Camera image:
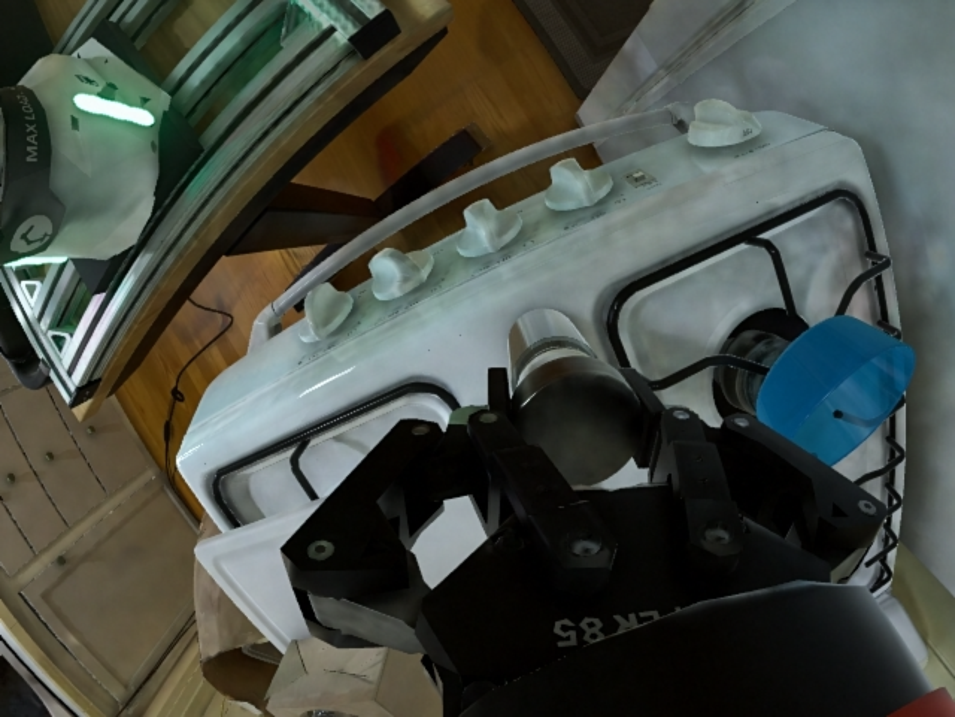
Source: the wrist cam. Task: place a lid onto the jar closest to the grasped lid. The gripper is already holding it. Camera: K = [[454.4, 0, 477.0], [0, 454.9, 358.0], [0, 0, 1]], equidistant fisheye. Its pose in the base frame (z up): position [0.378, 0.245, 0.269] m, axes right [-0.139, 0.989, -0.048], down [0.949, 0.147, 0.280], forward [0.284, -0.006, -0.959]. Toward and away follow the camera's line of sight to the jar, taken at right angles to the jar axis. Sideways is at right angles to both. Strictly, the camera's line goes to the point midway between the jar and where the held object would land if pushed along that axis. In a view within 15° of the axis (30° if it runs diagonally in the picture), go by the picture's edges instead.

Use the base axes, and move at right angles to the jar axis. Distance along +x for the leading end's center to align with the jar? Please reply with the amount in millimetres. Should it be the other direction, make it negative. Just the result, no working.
+7
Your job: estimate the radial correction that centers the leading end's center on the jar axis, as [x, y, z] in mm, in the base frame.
[6.8, 3.5, 0.0]
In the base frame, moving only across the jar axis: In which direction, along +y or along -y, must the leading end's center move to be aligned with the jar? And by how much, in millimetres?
4 mm +y
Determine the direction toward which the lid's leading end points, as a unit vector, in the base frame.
[-0.10, -0.07, -0.99]
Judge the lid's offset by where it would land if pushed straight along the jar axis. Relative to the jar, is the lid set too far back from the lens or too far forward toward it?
Too far forward toward the lens, 8 mm.
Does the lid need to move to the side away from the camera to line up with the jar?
Yes
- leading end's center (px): (570, 414)
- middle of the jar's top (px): (563, 397)
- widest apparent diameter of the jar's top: 93 px
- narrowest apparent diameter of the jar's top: 86 px
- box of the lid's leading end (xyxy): [506, 355, 631, 466]
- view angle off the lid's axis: 32 degrees
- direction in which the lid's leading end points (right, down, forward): [-0.01, -0.38, 0.92]
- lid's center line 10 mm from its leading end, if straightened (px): (575, 426)
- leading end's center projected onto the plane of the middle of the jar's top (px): (558, 381)
